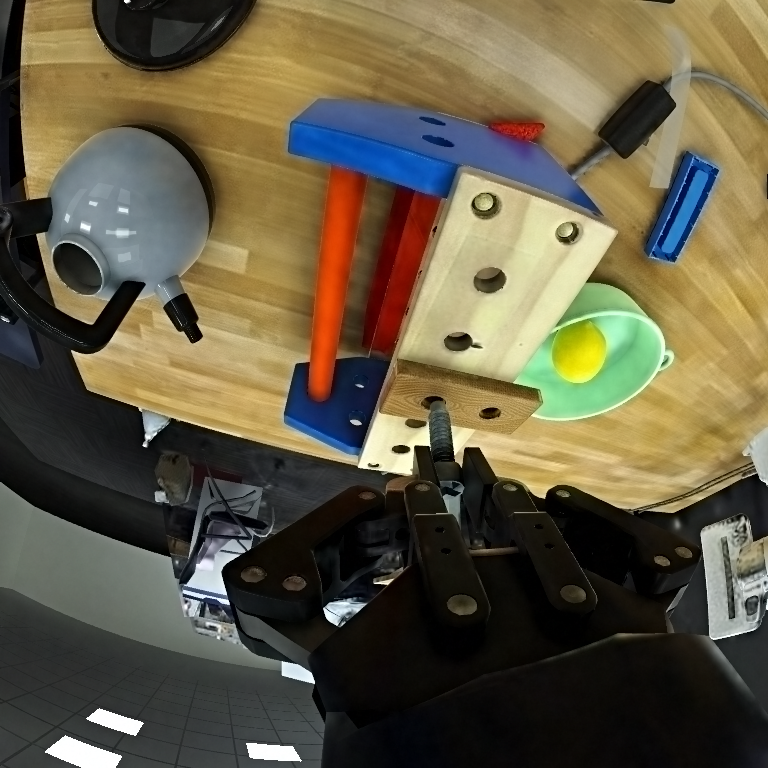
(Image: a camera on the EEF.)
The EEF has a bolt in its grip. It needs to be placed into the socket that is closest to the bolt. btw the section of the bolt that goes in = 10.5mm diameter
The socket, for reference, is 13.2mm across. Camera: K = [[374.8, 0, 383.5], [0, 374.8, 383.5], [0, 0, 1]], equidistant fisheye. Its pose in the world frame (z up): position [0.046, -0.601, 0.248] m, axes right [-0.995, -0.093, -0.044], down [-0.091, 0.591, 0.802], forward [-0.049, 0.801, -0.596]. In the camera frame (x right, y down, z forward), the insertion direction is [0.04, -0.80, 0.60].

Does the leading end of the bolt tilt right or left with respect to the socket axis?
left
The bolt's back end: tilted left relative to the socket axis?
no
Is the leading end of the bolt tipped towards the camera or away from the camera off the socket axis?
away
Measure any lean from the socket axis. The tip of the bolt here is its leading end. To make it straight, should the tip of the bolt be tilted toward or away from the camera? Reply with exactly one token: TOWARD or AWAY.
TOWARD
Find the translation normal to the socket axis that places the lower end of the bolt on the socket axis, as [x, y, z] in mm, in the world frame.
[0.7, 7.7, 0.0]
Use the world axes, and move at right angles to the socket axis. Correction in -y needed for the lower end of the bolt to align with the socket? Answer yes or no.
no
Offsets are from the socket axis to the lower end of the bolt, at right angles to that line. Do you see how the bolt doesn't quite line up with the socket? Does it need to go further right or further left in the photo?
It needs to go further left.
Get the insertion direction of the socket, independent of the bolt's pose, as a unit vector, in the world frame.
[0.00, 0.00, -1.00]
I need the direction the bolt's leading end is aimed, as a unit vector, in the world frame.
[0.00, 0.17, -0.98]
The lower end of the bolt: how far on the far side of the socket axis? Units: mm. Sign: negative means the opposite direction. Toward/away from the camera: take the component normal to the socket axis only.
-7.4
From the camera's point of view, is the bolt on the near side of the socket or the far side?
The near side.
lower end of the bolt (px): (437, 405)
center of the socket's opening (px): (433, 403)
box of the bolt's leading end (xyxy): [430, 399, 445, 410]
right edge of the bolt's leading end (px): (445, 404)
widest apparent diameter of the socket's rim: 24 px
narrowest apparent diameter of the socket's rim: 13 px
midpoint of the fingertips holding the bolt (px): (444, 466)
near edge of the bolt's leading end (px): (437, 399)
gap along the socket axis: 6.3 mm
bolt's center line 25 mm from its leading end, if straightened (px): (439, 447)
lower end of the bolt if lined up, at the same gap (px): (433, 412)
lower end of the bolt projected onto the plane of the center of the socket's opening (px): (437, 395)
